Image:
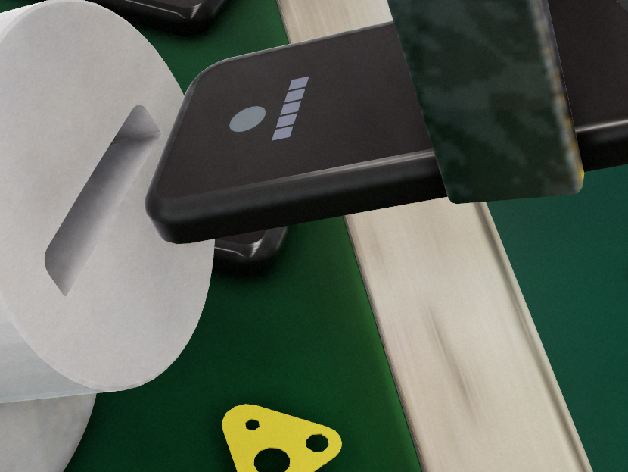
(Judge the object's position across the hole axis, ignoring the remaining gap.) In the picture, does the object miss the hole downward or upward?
It misses upward in the picture.
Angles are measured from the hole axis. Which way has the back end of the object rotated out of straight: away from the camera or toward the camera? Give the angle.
Away from the camera, 8°
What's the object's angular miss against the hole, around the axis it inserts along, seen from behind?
2 degrees counterclockwise
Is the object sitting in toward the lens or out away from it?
in
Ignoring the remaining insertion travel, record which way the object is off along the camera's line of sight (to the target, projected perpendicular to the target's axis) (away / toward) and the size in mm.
Toward, 0.9 mm
